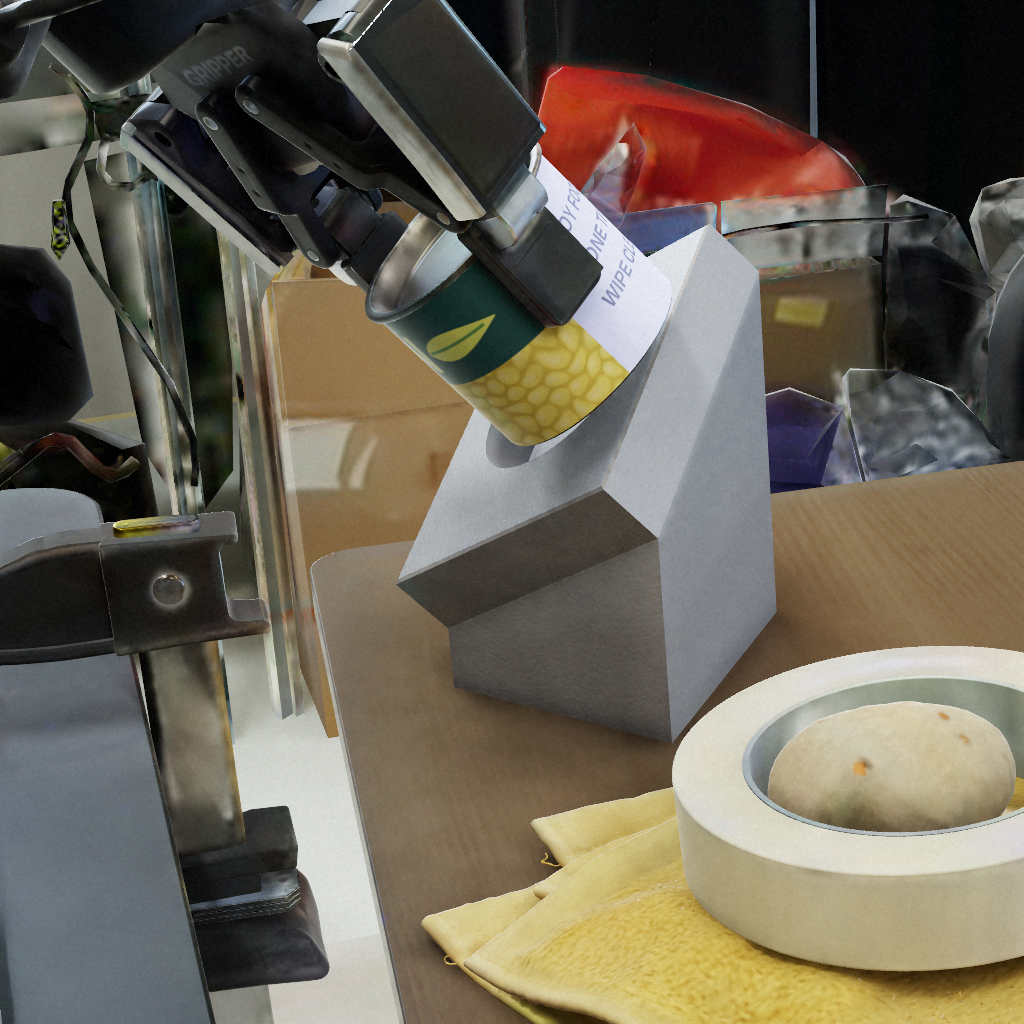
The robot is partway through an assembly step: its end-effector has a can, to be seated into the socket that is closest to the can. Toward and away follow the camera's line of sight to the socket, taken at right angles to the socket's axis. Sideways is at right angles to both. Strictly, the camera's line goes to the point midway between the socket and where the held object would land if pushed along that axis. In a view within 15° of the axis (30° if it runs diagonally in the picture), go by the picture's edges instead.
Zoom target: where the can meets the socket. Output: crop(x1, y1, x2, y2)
crop(380, 230, 870, 720)
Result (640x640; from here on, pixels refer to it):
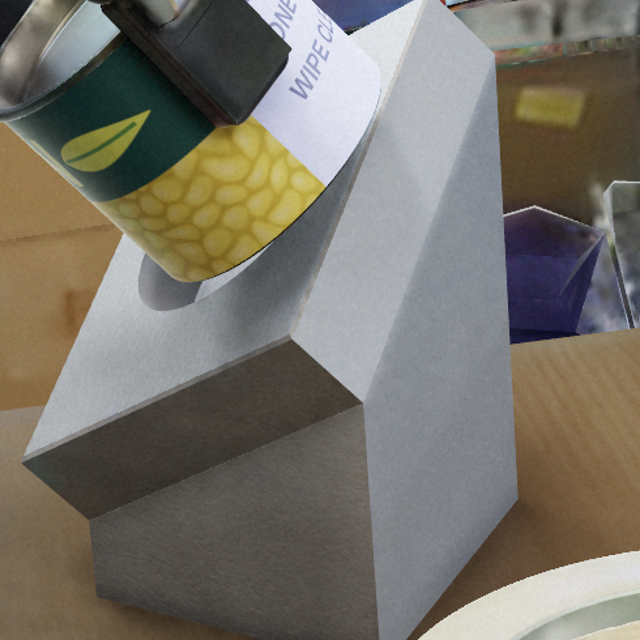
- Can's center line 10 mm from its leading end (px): (241, 139)
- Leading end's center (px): (273, 170)
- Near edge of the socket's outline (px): (278, 236)

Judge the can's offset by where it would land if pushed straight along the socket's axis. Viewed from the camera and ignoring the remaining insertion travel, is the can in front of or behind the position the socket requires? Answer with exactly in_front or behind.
in_front

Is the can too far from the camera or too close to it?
Too close to the camera, by 36.3 mm.
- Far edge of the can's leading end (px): (236, 137)

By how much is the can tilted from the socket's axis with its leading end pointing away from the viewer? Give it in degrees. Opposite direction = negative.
-1

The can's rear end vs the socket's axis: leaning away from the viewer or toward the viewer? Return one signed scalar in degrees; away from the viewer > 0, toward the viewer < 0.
1
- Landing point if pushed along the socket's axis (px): (314, 208)
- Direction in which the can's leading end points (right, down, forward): [0.69, 0.63, 0.37]
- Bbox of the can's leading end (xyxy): [167, 58, 383, 284]
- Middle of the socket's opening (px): (239, 199)

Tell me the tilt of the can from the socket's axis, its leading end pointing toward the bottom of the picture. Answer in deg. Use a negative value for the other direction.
1

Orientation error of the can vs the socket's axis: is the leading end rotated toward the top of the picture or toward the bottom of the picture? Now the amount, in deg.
1 degree down
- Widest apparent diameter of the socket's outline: 283 px
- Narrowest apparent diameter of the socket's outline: 103 px
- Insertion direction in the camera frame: [0.70, 0.61, 0.38]
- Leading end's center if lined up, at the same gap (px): (199, 162)
